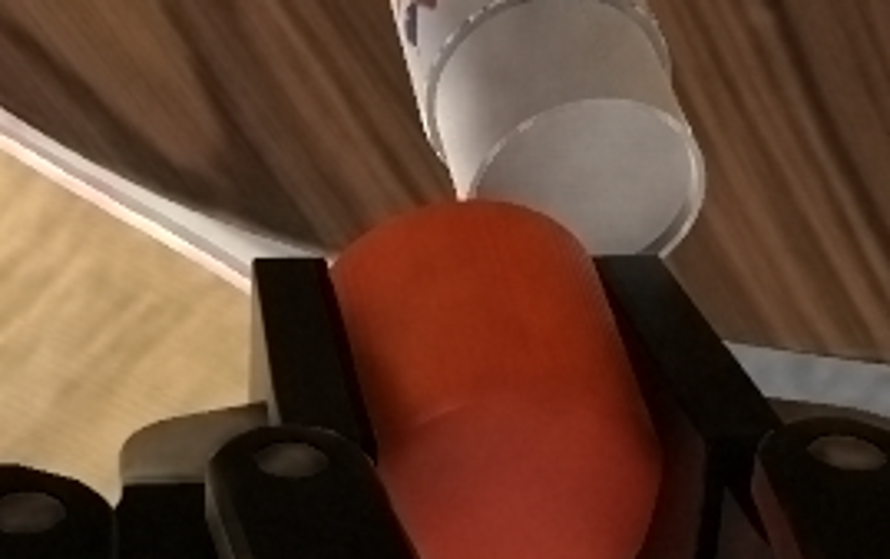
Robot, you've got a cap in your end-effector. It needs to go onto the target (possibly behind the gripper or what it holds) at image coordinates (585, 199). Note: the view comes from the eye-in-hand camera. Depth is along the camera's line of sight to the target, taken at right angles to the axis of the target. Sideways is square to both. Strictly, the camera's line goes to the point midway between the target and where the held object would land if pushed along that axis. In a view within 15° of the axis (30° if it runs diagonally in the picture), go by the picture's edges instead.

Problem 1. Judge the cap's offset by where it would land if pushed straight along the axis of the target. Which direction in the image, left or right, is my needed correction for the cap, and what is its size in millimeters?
Right, 15.0 mm
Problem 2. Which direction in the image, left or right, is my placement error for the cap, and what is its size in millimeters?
Left, 15.0 mm
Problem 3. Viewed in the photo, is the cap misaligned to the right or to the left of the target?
Left
